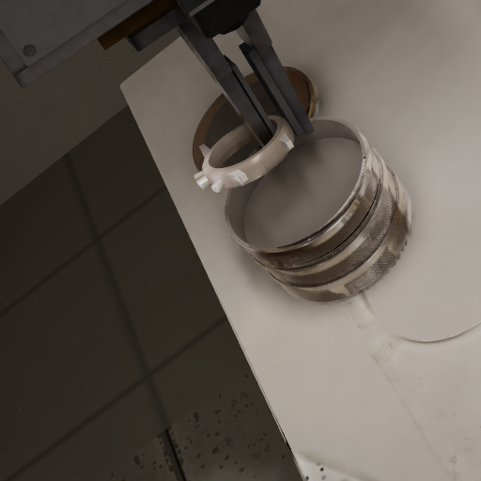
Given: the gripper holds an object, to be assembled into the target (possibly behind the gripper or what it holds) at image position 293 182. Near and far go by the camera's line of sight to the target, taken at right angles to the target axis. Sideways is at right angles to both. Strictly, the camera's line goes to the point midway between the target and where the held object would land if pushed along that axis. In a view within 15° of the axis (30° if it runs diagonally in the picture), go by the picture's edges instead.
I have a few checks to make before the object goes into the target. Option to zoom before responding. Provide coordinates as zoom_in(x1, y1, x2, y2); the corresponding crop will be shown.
zoom_in(180, 0, 480, 300)
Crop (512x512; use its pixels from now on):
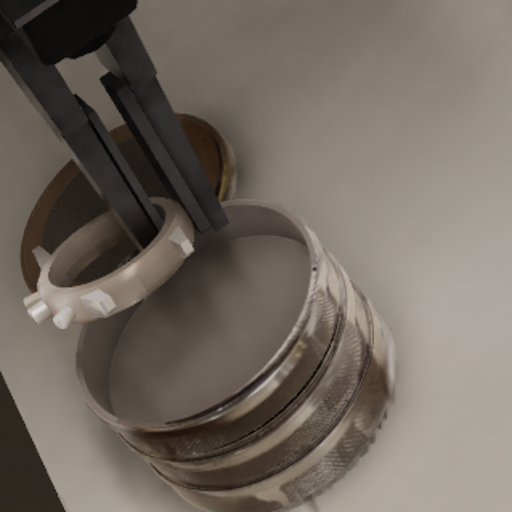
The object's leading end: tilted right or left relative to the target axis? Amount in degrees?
Left, 9 degrees
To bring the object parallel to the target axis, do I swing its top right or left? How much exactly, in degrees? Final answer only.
Left, 9 degrees
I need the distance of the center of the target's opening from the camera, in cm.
51.8 cm
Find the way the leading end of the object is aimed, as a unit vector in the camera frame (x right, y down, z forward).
[0.50, 0.75, 0.43]
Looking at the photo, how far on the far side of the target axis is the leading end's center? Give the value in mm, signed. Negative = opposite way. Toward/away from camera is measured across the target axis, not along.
8.7
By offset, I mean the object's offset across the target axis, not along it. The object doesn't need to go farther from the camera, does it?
No, it doesn't.
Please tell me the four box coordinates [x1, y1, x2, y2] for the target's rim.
[81, 204, 311, 422]
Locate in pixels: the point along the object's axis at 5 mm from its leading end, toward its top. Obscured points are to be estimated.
[114, 257]
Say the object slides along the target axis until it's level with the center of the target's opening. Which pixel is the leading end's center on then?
[158, 311]
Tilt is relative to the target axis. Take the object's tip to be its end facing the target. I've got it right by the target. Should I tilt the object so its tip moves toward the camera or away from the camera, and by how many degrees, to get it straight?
Tip away from the camera, 15°
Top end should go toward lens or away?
toward
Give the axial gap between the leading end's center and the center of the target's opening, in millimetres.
15.7 mm
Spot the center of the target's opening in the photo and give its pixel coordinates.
[193, 311]
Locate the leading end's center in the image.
[124, 274]
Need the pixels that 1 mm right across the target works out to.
4.2
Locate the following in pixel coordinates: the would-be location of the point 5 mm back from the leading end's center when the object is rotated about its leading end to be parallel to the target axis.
[113, 261]
